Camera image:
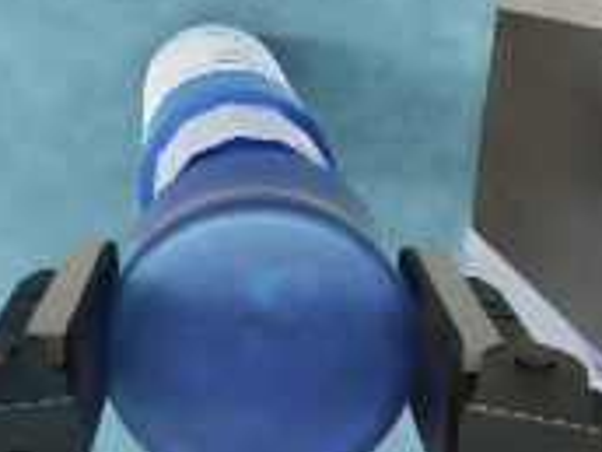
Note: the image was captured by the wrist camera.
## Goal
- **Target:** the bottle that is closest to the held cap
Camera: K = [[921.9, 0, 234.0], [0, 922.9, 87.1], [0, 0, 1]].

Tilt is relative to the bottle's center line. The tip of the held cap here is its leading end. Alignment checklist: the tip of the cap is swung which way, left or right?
right
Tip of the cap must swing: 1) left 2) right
1
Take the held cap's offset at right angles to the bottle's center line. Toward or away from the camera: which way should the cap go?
Toward the camera
